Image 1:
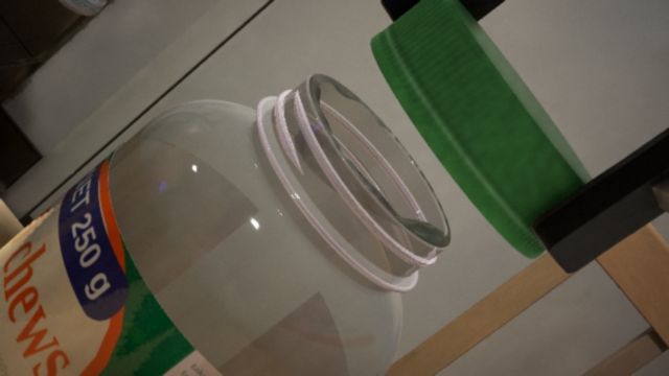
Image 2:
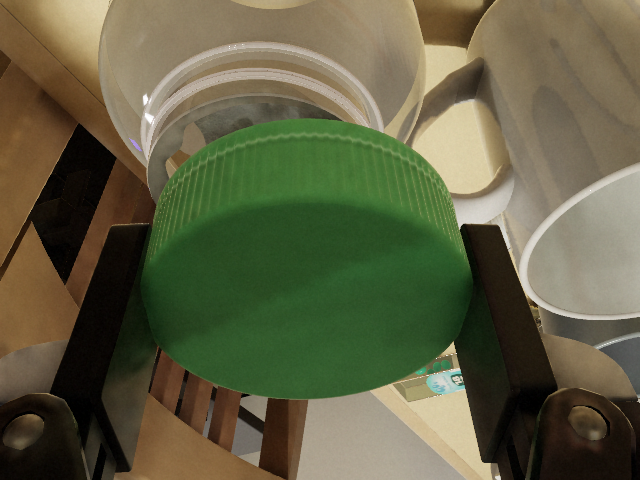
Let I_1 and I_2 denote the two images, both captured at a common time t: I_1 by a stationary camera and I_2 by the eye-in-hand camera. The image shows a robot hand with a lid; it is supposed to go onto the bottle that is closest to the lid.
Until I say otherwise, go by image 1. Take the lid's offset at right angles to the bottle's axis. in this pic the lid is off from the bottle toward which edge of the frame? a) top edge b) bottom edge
b
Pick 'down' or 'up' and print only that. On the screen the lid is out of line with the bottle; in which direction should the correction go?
up
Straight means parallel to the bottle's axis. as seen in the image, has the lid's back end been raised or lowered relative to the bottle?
it's been lowered.
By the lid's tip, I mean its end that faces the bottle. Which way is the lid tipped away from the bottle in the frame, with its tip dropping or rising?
rising
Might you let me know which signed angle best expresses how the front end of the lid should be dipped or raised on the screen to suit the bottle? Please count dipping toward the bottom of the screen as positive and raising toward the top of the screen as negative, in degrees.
+2°
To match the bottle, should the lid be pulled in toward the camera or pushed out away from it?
Pushed out
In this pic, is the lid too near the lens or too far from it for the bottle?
Too near
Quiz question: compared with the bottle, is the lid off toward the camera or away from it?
Toward it
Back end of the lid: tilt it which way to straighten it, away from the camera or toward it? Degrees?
Toward the camera, 4°
